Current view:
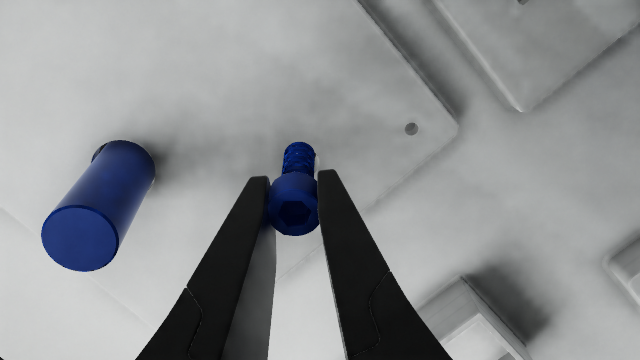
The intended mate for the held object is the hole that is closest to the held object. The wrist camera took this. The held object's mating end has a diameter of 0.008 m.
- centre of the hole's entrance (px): x=303, y=163
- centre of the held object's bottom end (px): x=299, y=154
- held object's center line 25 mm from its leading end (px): x=295, y=205
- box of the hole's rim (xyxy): [287, 148, 318, 177]
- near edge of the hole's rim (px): x=301, y=148
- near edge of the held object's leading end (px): x=297, y=140
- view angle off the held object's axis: 28°
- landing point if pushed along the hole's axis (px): x=298, y=142

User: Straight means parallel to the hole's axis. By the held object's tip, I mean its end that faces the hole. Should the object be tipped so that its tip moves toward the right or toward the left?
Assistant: Its tip should move toward the left.

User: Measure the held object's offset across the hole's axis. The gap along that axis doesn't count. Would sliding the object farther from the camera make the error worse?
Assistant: No

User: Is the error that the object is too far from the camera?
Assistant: No

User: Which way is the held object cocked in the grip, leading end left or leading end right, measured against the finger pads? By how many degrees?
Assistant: 0°

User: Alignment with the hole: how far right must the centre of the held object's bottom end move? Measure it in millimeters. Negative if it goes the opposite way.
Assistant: +0.6

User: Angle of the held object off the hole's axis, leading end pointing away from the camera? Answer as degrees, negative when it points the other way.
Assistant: -8

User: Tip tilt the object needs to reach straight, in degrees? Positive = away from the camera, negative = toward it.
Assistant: +8°
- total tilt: 10°
